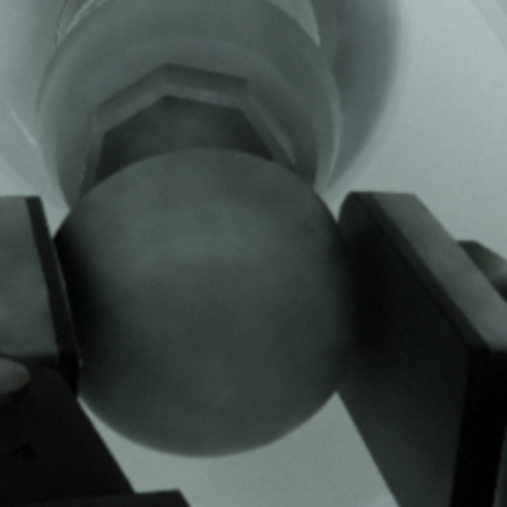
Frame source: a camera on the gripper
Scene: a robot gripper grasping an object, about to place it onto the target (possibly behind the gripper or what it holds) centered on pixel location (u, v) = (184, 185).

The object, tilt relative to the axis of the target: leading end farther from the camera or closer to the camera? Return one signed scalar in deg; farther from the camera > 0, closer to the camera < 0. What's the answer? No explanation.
-8
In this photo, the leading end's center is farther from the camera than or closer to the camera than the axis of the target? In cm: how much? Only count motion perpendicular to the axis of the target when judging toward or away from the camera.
0.17 cm farther
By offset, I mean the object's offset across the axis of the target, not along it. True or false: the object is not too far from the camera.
False
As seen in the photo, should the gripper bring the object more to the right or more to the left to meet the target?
It should bring it more to the left.
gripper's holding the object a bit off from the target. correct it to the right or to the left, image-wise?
to the left
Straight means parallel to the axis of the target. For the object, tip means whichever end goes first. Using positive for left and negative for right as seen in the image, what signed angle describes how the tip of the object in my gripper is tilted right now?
10°
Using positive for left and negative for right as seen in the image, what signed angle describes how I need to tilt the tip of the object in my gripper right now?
-10°
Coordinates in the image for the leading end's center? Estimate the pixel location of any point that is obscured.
x=193, y=285
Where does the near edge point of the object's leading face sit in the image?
x=197, y=148
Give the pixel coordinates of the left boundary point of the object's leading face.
x=40, y=296
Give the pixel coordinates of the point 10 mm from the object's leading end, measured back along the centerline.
x=211, y=339
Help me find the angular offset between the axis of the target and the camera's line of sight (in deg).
20
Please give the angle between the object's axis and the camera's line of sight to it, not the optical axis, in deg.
33
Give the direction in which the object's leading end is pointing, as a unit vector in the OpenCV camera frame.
[0.01, -0.42, 0.91]
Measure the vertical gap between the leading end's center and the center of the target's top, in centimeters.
2.54
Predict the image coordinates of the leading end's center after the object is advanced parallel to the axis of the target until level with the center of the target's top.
x=192, y=199
